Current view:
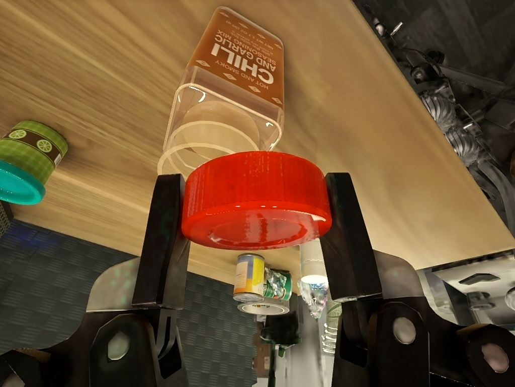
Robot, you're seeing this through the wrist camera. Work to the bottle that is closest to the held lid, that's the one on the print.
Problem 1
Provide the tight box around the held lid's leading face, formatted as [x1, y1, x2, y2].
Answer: [185, 150, 325, 214]
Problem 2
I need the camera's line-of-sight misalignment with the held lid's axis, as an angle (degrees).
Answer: 64°
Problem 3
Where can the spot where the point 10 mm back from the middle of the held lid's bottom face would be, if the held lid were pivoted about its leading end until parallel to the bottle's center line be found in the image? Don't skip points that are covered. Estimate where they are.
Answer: [253, 217]
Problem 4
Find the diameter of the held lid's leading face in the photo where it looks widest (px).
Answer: 140 px
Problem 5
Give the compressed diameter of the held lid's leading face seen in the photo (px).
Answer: 65 px
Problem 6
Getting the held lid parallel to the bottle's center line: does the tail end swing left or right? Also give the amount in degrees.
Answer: Left, 8°
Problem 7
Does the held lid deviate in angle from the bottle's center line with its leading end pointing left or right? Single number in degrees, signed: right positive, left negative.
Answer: -8
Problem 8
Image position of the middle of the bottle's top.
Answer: [209, 182]
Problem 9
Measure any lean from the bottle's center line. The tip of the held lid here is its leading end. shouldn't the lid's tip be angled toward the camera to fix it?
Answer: no
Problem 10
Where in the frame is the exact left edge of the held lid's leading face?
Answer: [184, 188]
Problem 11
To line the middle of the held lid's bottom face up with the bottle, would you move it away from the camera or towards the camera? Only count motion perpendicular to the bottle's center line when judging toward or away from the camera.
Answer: Away
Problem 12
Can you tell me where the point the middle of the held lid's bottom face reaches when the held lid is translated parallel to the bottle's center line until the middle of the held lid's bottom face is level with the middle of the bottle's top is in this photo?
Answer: [257, 173]
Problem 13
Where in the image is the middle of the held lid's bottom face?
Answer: [255, 190]
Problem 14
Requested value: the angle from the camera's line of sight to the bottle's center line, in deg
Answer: 52°
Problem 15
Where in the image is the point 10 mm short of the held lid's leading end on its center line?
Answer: [257, 220]
